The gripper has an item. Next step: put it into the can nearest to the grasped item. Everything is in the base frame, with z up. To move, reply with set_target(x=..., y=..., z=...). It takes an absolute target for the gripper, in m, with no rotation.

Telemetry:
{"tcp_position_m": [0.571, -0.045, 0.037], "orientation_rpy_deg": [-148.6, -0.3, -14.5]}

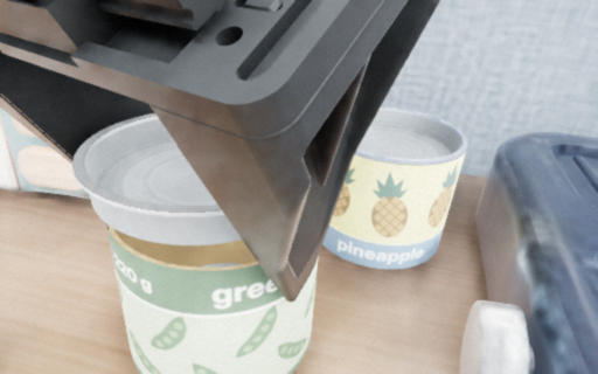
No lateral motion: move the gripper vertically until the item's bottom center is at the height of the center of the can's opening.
set_target(x=0.571, y=-0.045, z=0.029)

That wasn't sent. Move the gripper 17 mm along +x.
set_target(x=0.588, y=-0.045, z=0.037)

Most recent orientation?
[-148.6, -0.3, -14.5]
